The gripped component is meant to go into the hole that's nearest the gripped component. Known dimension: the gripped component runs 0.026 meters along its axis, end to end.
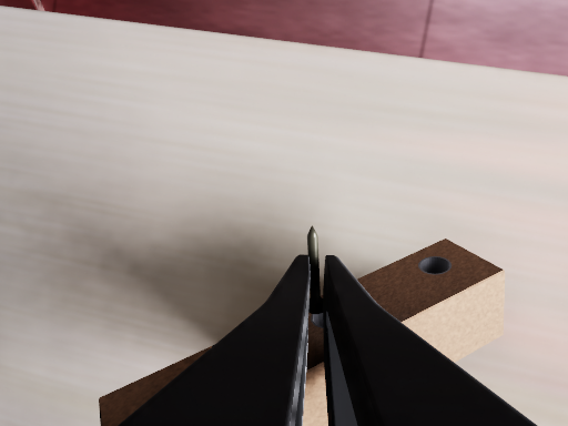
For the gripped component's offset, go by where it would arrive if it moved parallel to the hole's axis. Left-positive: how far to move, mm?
-3 mm
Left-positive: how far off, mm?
3 mm
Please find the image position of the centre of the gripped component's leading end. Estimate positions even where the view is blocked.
[315, 306]
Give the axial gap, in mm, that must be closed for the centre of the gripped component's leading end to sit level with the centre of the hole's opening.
7 mm
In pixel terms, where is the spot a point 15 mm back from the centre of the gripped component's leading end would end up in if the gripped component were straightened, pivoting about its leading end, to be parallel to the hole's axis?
[306, 261]
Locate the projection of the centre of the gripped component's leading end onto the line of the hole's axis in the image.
[324, 296]
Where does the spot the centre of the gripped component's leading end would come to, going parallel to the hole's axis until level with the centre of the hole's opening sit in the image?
[319, 326]
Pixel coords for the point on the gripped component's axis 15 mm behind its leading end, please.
[313, 261]
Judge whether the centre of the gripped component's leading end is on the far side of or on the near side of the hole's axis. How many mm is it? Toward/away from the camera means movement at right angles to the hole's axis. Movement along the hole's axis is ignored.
4 mm to the near side
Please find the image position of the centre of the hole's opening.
[328, 316]
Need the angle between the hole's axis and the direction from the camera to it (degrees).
50
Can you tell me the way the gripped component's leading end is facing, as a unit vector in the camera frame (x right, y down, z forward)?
[0.07, 0.88, 0.47]
